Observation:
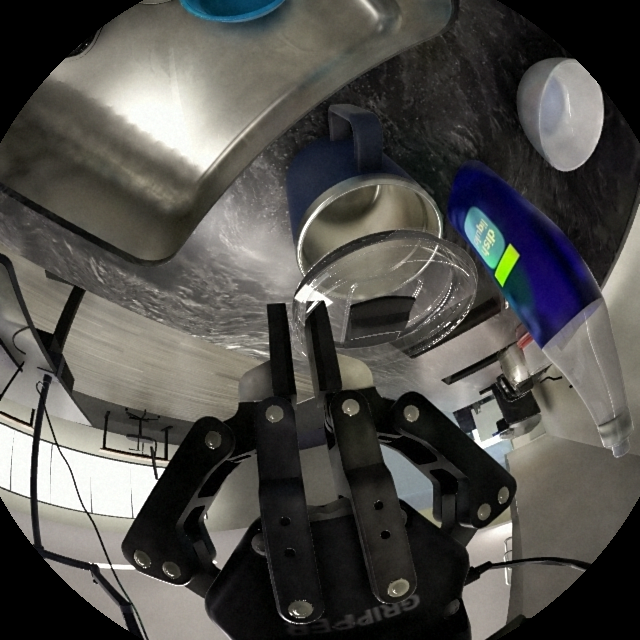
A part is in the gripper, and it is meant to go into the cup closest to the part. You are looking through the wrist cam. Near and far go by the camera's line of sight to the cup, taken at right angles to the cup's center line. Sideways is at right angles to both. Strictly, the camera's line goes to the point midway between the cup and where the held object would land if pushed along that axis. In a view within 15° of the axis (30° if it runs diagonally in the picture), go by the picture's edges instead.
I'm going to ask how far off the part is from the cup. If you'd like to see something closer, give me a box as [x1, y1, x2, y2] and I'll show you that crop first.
[190, 100, 460, 370]
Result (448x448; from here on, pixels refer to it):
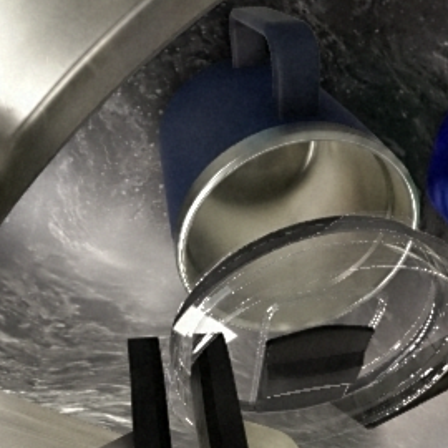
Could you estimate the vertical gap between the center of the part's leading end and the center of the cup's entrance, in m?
0.0337
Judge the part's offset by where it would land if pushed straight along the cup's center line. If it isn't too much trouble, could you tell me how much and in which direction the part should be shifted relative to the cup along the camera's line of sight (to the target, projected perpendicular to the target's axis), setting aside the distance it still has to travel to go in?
5.2 mm away from the camera
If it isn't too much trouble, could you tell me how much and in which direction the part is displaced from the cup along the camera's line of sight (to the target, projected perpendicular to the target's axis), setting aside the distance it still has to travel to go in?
5.2 mm toward the camera
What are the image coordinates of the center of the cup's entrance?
[306, 250]
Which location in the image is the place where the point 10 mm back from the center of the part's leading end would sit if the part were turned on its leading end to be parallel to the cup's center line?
[322, 352]
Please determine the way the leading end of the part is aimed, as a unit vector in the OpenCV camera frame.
[-0.17, -0.82, 0.55]
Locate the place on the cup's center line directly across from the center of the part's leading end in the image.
[340, 324]
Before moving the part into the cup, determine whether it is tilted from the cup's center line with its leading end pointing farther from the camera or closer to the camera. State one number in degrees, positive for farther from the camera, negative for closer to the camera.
-1
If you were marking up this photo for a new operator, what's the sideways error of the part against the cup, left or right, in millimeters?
Left, 7.6 mm
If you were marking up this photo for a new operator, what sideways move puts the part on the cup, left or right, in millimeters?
Right, 7.6 mm
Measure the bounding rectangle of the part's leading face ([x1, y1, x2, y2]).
[172, 209, 436, 396]
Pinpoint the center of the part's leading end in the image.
[312, 324]
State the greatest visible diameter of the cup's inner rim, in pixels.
237
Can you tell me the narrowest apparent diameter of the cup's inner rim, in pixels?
176
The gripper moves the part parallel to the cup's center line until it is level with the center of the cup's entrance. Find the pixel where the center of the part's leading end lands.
[281, 249]
